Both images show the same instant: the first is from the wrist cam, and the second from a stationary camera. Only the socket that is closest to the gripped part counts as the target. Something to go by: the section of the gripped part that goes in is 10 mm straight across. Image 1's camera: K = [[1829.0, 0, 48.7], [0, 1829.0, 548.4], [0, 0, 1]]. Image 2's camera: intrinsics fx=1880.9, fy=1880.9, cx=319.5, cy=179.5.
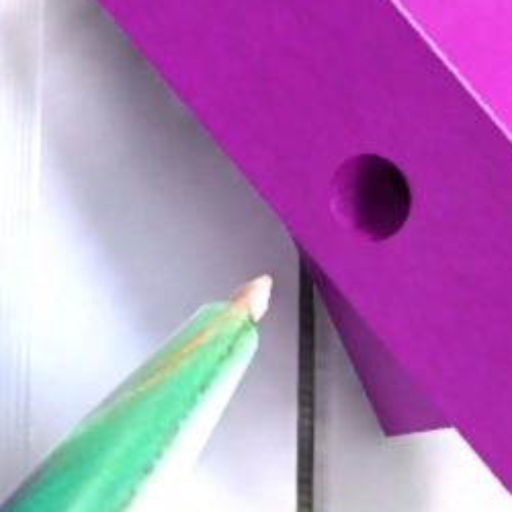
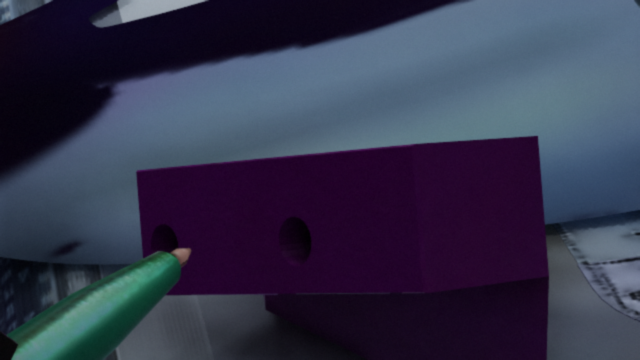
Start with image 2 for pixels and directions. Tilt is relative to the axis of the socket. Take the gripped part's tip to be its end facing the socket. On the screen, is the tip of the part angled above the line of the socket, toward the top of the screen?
Yes

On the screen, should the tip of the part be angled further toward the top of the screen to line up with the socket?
No

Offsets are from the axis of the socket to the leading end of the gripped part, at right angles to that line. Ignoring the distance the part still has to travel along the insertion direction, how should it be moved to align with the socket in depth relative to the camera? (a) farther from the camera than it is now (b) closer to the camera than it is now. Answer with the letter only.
a

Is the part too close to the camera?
Yes.

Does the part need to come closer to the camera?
No.

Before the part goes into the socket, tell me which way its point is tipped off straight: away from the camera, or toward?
Away

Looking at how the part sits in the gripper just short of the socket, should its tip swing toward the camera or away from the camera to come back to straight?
Its tip should swing 14° toward the camera.
